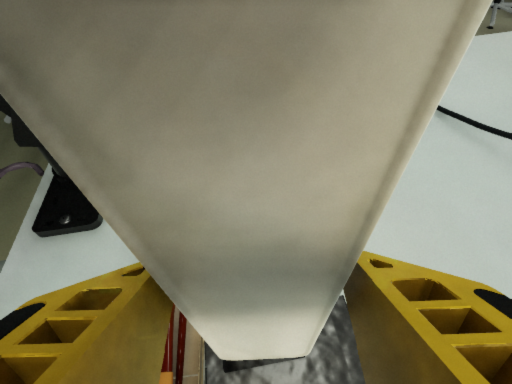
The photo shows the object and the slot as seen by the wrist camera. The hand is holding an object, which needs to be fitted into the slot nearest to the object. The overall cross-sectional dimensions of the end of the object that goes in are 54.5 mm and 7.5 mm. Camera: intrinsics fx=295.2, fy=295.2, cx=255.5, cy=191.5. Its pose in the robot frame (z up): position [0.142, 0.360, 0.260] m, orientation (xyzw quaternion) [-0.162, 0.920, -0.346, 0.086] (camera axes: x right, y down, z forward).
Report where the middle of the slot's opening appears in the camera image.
(264, 356)
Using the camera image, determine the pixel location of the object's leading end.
(264, 352)
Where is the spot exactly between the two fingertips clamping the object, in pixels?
(255, 265)
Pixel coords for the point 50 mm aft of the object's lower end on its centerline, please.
(261, 333)
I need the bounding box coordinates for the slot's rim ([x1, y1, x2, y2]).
[222, 341, 306, 373]
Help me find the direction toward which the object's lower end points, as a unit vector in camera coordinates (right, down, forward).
[0.05, 0.62, 0.79]
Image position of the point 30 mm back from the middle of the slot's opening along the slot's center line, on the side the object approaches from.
(262, 344)
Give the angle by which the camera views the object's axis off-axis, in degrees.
10 degrees
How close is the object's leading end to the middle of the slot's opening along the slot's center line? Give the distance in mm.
Can't tell exactly when looking along the axis: probably 10 to 34 mm. A side view would help.
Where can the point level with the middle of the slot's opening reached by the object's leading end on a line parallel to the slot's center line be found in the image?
(265, 361)
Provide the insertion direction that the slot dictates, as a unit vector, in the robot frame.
[0.00, 0.00, -1.00]
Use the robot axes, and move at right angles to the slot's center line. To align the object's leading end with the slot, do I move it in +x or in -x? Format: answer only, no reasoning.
+x
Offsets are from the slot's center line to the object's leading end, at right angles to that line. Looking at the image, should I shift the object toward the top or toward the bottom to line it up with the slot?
Shift it toward the top of the image.
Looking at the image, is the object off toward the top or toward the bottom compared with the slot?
It's off toward the bottom of the image.
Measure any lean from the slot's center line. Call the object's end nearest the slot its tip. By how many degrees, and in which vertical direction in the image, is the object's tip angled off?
4° up
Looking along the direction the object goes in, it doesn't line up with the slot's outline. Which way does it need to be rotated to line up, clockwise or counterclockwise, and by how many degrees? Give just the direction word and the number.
counterclockwise 7
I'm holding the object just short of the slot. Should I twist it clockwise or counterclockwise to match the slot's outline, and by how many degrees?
Counterclockwise, 7 degrees.
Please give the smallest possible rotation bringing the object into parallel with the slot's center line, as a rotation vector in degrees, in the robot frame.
[3, 1, 0]
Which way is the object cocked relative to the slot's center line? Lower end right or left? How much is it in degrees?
0 degrees
